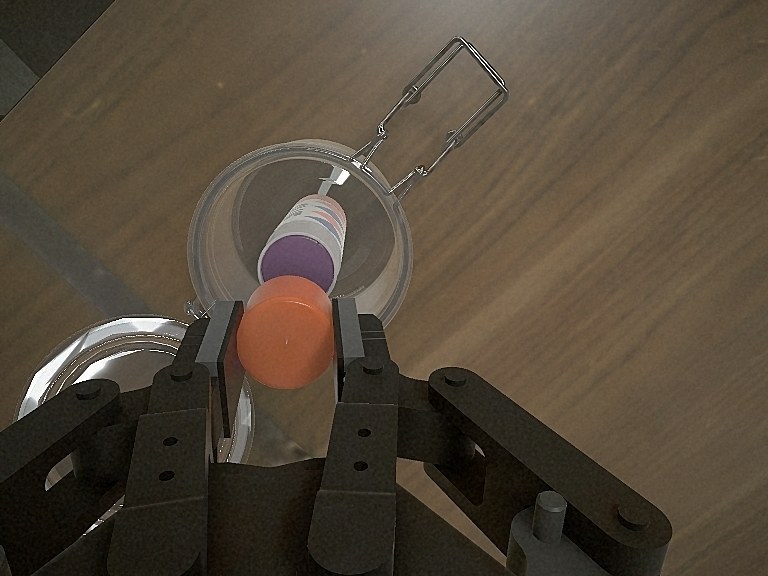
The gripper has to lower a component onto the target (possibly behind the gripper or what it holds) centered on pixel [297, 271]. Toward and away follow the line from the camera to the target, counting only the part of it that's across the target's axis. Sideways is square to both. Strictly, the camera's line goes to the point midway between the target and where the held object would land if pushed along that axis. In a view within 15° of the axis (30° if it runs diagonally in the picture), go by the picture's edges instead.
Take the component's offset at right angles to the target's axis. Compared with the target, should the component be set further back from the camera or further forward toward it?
Further forward
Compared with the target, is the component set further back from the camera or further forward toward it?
Further back
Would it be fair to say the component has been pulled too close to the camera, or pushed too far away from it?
pushed
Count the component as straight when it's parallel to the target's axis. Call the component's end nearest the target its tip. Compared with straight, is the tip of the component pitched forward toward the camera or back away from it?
The tip is pitched back away from the camera.
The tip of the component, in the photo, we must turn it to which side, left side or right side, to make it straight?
right
